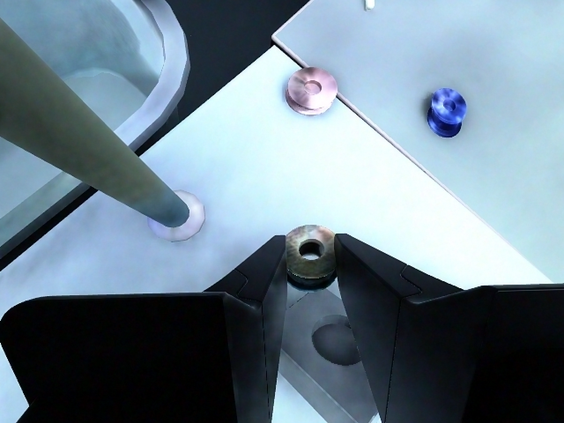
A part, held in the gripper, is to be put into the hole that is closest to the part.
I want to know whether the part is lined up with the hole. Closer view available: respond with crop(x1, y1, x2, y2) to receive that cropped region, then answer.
crop(160, 183, 400, 423)
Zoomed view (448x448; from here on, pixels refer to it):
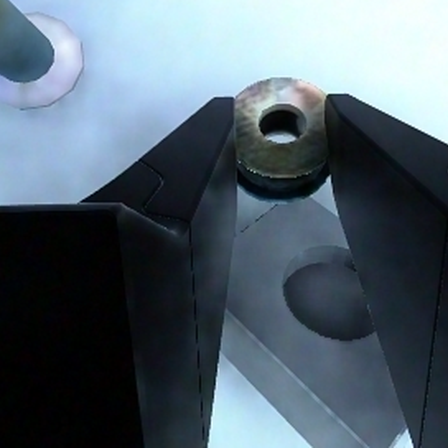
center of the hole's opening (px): (335, 289)
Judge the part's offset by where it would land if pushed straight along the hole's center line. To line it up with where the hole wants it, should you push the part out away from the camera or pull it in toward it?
Pull in
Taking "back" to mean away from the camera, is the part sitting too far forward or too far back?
too far back
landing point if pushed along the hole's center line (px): (266, 256)
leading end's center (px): (279, 154)
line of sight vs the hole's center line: 36°
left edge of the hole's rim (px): (282, 276)
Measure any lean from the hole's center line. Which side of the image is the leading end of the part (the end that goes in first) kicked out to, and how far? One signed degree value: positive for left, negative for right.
-3°
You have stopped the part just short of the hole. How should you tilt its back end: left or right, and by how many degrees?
Right, 3°
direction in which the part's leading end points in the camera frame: [0.09, 0.64, 0.77]
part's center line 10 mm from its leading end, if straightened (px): (283, 116)
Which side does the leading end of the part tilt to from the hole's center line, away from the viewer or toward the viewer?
away
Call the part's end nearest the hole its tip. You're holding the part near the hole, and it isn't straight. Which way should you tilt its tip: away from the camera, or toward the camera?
toward
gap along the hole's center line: 33.2 mm
